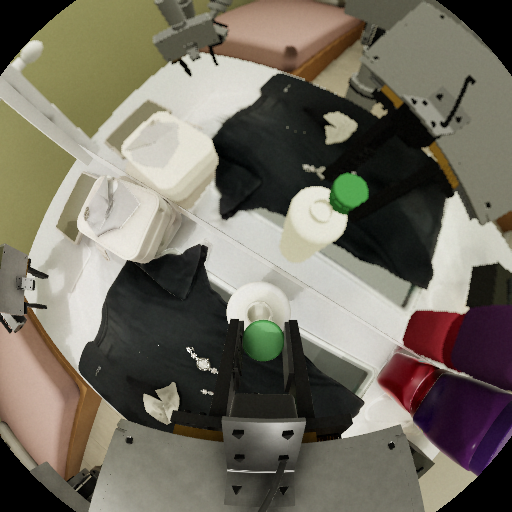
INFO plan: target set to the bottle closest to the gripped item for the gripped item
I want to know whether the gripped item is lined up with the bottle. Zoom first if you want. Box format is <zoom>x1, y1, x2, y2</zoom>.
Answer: <zoom>210, 280, 320, 390</zoom>
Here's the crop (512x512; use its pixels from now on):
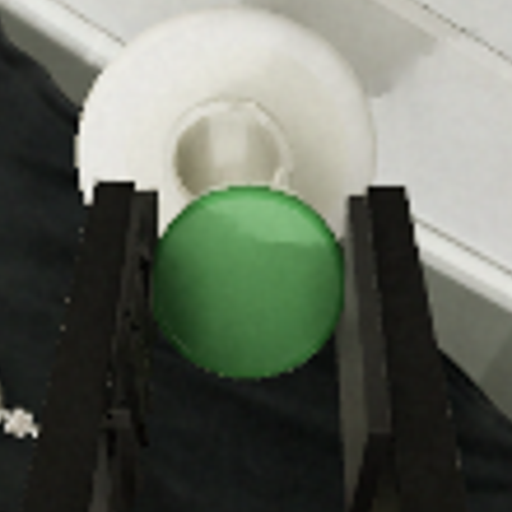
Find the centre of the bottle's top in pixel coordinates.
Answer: [226, 165]
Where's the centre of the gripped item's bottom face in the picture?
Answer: [247, 265]
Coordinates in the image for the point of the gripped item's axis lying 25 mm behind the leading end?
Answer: [247, 284]
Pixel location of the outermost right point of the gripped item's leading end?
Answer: [335, 264]
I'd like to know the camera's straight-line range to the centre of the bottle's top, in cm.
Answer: 20.3 cm
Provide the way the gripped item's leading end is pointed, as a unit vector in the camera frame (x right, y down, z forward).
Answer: [0.03, 0.25, 0.97]
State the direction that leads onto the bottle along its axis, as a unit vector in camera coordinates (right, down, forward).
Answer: [0.03, 0.14, 0.99]
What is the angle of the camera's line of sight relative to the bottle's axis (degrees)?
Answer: 7.6°
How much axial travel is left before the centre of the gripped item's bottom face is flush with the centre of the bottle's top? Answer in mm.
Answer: Unclear when looking along the axis: roughly 12 to 33 mm. A look from the side would help.
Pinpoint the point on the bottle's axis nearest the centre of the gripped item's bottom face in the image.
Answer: [223, 178]
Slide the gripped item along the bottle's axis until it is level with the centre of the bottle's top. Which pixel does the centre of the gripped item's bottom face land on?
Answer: [248, 244]
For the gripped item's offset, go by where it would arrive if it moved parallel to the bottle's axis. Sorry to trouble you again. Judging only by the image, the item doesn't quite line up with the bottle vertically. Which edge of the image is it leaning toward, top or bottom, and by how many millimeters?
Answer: Bottom, 16 mm
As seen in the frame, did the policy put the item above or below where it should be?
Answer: Below
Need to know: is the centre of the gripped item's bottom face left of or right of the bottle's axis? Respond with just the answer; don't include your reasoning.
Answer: right
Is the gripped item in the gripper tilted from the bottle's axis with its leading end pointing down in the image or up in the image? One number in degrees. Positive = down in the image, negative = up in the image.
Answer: 6.0
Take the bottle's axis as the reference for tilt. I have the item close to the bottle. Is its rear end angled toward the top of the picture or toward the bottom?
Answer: Top
